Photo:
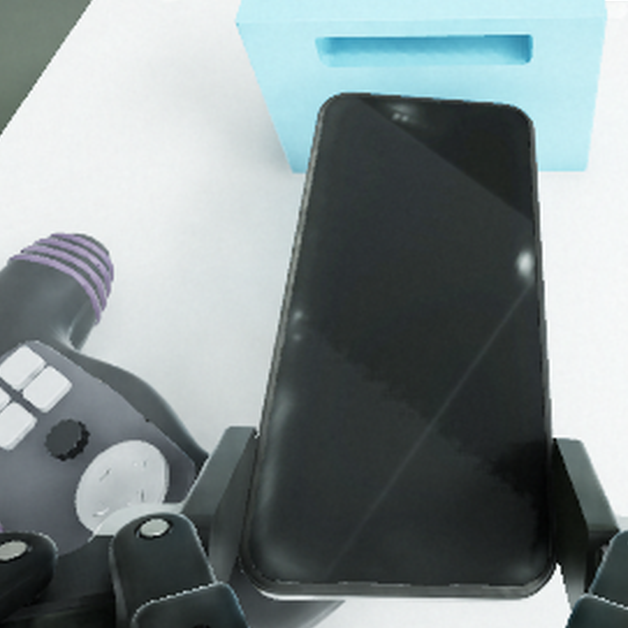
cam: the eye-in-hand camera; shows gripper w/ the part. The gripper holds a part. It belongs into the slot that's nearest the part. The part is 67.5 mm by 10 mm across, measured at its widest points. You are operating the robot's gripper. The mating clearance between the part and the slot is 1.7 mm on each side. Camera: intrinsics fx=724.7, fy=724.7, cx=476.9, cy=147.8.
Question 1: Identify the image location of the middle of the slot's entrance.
(424, 51)

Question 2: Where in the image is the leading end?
(428, 105)

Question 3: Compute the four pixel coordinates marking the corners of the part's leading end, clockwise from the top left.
(337, 88), (519, 102), (514, 121), (338, 108)

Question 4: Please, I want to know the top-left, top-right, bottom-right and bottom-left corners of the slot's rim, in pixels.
(313, 37), (533, 34), (532, 64), (321, 67)

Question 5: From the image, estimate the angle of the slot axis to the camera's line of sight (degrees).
43

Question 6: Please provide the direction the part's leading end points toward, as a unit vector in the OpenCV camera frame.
[0.00, -0.78, 0.62]

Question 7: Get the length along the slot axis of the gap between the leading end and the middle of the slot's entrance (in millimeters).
17

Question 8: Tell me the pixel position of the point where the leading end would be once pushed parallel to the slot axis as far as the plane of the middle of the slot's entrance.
(431, 68)

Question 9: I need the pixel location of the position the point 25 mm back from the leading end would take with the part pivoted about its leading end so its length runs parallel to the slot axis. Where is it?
(423, 166)

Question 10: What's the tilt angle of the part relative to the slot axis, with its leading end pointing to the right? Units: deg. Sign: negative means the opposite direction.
-1

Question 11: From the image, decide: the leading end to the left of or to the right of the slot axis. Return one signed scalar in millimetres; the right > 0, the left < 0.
+3

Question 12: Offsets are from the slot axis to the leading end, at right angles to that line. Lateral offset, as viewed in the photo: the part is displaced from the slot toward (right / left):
Right

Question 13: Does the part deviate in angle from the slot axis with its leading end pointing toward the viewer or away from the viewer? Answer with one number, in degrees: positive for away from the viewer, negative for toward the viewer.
-1

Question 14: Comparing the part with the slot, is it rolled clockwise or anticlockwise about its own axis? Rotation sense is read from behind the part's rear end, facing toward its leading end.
clockwise

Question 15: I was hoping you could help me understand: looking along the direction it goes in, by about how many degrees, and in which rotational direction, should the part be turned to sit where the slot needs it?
8° counterclockwise

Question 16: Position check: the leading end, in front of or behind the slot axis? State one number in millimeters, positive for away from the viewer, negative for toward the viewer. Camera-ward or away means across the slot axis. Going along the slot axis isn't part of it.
+7

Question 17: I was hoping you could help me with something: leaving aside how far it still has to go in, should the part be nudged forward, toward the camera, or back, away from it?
forward
